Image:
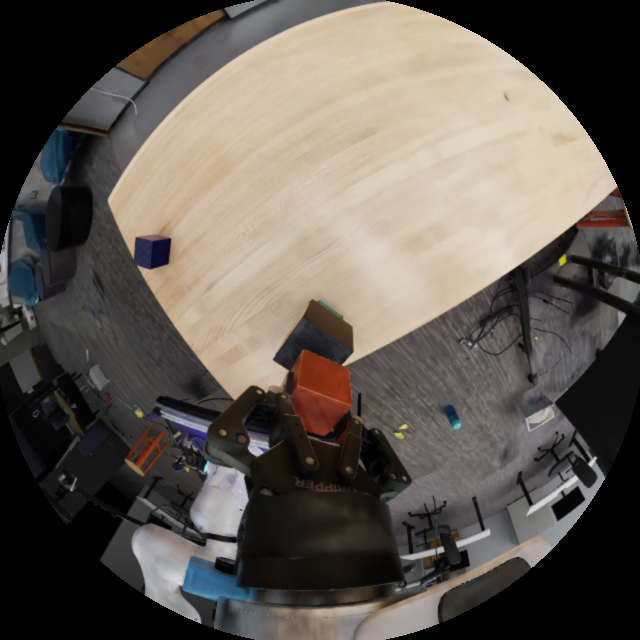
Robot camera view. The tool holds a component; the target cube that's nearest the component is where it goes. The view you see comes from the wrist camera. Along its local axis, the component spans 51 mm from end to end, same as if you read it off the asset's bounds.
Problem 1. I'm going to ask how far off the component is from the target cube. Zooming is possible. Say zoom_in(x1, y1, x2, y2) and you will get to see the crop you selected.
zoom_in(230, 270, 420, 460)
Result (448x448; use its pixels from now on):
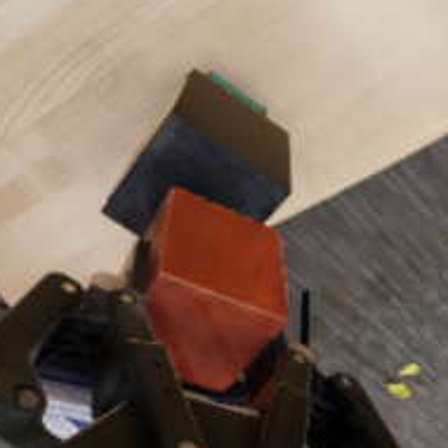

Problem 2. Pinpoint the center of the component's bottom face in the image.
(201, 249)

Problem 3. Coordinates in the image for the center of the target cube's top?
(192, 204)

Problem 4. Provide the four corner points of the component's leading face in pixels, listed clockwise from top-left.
(172, 184), (281, 230), (225, 304), (126, 266)

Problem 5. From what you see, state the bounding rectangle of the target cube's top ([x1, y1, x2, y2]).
[98, 110, 293, 282]

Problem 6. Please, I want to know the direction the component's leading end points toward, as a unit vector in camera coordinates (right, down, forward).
[0.03, -0.43, 0.90]

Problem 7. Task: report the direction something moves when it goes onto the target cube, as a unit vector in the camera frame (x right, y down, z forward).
[0.11, -0.37, 0.92]

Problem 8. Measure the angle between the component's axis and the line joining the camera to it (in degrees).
40.1°

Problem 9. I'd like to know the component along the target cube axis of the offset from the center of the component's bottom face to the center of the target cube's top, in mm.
25.5 mm

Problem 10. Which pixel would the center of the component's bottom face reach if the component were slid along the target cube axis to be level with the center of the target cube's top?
(208, 218)

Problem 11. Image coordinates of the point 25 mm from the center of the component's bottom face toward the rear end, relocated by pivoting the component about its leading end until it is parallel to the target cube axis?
(193, 286)

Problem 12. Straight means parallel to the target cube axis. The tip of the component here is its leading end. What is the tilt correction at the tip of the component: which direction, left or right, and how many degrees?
Right, 5.6°

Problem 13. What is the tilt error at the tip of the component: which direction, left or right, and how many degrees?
Left, 5.6°

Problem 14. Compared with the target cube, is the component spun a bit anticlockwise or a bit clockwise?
anticlockwise

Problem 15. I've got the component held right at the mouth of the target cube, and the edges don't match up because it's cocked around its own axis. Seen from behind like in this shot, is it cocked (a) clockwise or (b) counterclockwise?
b

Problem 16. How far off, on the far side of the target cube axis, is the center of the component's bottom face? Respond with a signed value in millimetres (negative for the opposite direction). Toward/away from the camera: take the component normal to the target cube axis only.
5.4

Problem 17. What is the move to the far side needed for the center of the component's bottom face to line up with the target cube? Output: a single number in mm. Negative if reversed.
-5.4

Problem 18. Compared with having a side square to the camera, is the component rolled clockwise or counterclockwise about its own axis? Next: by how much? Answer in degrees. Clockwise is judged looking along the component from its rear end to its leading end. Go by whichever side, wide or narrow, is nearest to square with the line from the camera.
Clockwise, 23.1°

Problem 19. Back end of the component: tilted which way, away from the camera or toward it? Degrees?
Away from the camera, 3.0°
